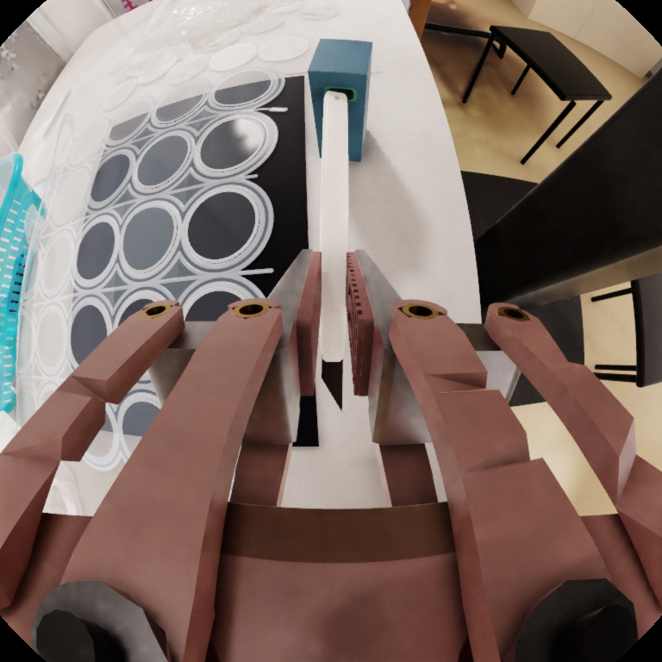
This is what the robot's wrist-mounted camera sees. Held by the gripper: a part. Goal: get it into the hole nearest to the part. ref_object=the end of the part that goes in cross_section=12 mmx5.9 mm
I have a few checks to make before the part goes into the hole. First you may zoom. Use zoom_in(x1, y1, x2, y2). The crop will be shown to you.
zoom_in(290, 40, 390, 140)
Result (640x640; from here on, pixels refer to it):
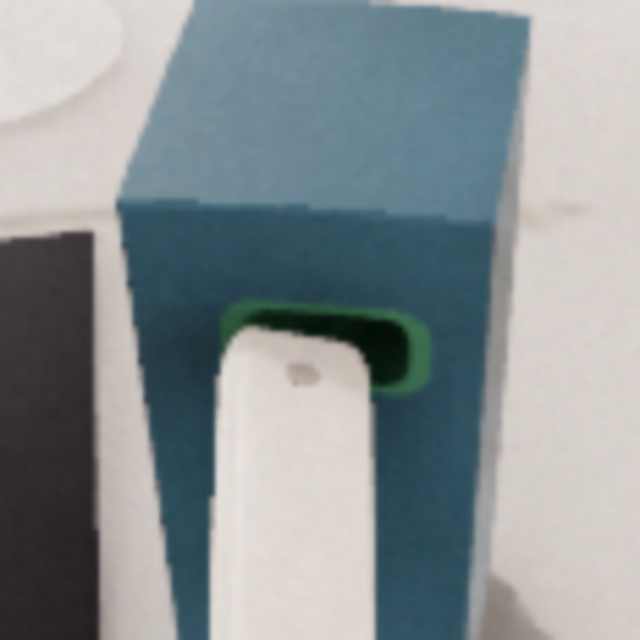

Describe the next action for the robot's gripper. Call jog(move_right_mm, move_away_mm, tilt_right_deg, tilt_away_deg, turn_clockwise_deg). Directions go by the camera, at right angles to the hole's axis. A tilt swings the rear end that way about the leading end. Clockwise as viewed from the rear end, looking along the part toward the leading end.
jog(2.5, 2.3, -8, 3, -15)

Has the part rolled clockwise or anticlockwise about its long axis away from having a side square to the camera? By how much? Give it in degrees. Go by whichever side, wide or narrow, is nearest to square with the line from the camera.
13 degrees clockwise

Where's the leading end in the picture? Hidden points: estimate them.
x=294, y=348

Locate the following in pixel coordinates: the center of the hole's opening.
x=325, y=347

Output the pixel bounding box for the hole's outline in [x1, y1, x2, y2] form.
[240, 310, 410, 385]

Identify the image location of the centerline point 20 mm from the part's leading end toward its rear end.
x=293, y=501

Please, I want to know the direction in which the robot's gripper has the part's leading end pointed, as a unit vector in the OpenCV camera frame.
[0.01, -1.00, 0.09]

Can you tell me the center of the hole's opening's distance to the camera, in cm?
18.0 cm

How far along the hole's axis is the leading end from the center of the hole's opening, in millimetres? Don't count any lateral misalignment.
3.5 mm

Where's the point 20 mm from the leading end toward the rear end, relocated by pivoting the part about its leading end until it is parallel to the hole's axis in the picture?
x=256, y=503

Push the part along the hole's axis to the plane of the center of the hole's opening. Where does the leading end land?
x=301, y=323

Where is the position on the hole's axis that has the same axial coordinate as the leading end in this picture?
x=319, y=372
